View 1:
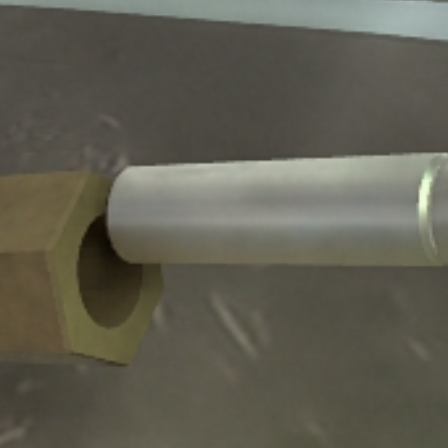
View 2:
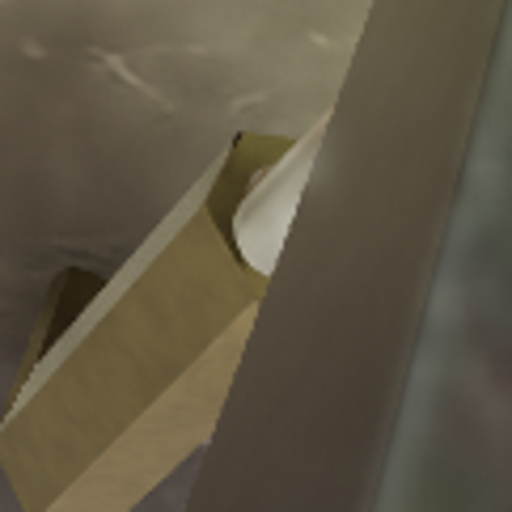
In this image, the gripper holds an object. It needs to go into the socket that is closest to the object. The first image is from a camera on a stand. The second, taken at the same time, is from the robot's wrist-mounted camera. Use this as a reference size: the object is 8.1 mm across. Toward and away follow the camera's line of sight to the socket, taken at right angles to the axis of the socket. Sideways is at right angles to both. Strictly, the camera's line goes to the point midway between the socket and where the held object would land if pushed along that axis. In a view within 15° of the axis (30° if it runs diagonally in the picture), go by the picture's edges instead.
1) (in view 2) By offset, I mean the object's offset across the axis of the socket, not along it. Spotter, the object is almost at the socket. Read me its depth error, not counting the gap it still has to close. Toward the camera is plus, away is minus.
+5 mm

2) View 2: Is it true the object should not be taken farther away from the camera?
No
